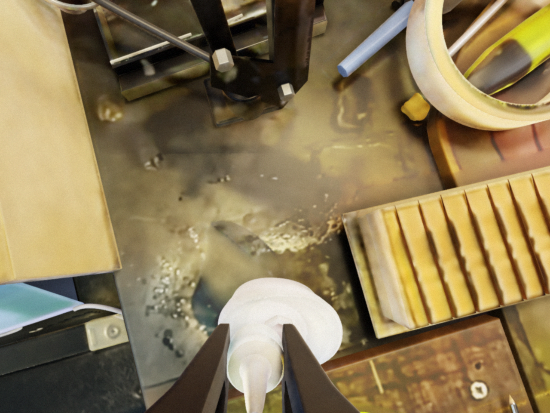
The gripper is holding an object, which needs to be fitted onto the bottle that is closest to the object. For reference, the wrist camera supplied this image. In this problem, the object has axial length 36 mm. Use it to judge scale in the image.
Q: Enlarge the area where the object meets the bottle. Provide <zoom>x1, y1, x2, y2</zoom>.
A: <zoom>180, 243, 350, 413</zoom>
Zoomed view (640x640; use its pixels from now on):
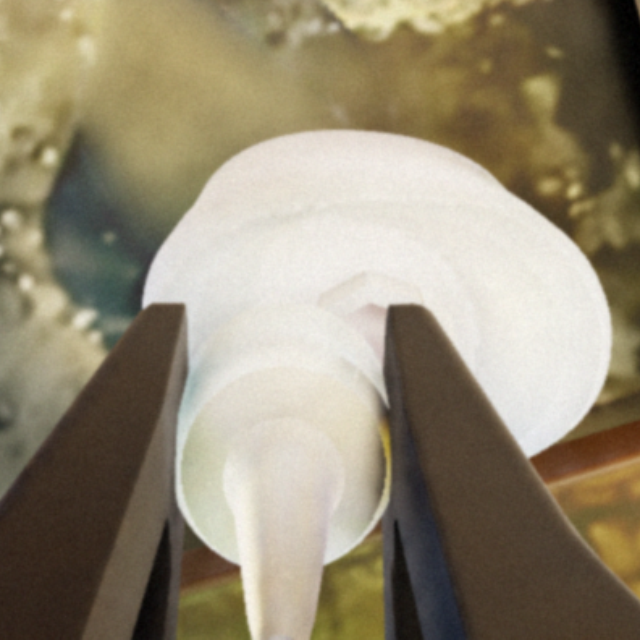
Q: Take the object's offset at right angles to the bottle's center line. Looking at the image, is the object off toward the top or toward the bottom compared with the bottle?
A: It's off toward the bottom of the image.
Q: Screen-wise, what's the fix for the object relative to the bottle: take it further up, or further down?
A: Take it further up on the screen.
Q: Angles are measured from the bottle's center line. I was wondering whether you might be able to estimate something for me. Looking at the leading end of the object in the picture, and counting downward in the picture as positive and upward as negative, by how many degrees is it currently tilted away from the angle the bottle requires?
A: -6°
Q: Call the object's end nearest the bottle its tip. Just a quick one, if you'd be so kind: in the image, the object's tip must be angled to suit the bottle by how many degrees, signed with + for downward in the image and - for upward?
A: +6°
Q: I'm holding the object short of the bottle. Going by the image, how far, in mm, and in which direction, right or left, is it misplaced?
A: 7.3 mm, left
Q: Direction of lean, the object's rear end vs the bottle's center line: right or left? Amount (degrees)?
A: 2° right
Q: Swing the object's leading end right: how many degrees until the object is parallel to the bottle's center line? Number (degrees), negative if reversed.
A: 2
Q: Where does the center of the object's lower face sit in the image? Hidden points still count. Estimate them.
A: [284, 407]
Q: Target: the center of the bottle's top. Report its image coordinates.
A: [375, 362]
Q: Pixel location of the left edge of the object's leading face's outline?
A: [180, 409]
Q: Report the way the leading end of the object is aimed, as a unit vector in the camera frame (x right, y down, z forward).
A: [-0.04, 0.02, 1.00]
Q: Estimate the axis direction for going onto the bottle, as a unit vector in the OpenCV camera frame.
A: [-0.01, 0.13, 0.99]
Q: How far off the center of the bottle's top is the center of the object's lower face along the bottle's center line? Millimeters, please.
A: Unclear from nearly end-on: roughly 1 to 15 mm. A look from the side would settle it.
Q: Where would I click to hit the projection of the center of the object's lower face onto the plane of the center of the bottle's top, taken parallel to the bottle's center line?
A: [287, 390]
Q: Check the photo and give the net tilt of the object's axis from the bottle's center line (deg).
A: 7
